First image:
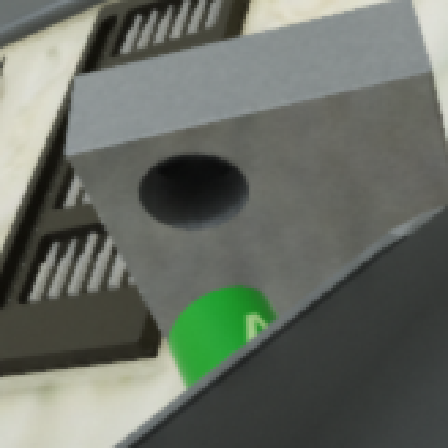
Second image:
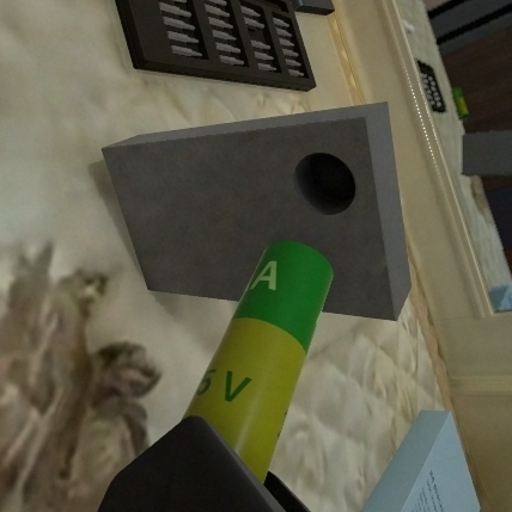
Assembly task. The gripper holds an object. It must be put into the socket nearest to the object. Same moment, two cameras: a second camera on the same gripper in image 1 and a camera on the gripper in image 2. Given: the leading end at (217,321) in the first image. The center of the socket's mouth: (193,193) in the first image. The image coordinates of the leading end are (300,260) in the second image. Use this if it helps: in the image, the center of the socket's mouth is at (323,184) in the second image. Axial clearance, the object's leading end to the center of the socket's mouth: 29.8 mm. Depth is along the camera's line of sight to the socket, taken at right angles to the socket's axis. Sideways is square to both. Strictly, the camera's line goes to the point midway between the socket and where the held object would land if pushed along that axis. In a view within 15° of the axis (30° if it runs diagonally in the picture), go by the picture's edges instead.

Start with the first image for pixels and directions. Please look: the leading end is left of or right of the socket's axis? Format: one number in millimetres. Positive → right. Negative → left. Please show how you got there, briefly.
Leading end at (217,321), socket at (193,193)
Gap along the axis ≈ 29.8 mm
Pushed straight in, it lands at (213,156)
Its miss has a component of 20.0 px right
Scale that way ≈ 6.63 px/mm
Offset = 20.0 / 6.63 = 3.0 mm
So: +3.0

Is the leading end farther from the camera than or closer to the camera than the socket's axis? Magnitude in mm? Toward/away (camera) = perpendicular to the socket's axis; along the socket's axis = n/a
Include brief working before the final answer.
The first image: leading end at (217,321), socket at (193,193)
The second image: leading end at (300,260), socket at (323,184)
Let g be the gap along the axis, d the offset away from the first image's camera, and s the offset to the right in the first image
s ≈ 3.0 mm
In the first image it looks 16.2 mm out along the axis: 0.72 g + 0.69 d - 0.01 s = 16.2
In the second image it looks 7.9 mm across the axis (down is positive): -0.79 d + 0.62 s = 7.9
Solving: g = 29.9 mm, d = -7.6 mm
So: Closer, 7.6 mm

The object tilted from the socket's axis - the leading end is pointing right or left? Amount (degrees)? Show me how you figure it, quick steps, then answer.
Leading end at (217,321)
10 mm back along its center line: (246,379)
If it were straight, that would be at (219,390)
The difference has a component of 27.2 px right
At about 8.43 px/mm, that's 27.2 / 8.43 = 3.2 mm
Its rear end leans asin(3.2 / 10) = 19° that way, so its leading end points left
So: Left, 19 degrees

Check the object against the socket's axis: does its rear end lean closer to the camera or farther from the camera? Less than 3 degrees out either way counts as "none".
Closer
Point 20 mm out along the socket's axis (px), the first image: (194,297)
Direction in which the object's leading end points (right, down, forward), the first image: [-0.37, -0.48, 0.79]
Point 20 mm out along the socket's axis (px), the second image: (288,216)
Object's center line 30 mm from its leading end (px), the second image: (237,411)
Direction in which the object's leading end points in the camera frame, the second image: [0.36, -0.66, 0.67]
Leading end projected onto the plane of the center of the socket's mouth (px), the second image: (351,202)

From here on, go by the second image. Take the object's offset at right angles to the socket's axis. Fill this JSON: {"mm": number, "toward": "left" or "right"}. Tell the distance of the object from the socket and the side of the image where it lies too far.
{"mm": 8.1, "toward": "right"}

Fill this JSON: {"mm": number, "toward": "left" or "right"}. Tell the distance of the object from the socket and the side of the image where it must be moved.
{"mm": 8.1, "toward": "left"}

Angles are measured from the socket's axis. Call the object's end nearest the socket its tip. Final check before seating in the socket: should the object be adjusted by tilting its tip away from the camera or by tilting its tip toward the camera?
It should be adjusted by tilting its tip 12° away from the camera.

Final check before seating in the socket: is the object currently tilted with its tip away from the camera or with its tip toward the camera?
It is tilted with its tip 12° toward the camera.
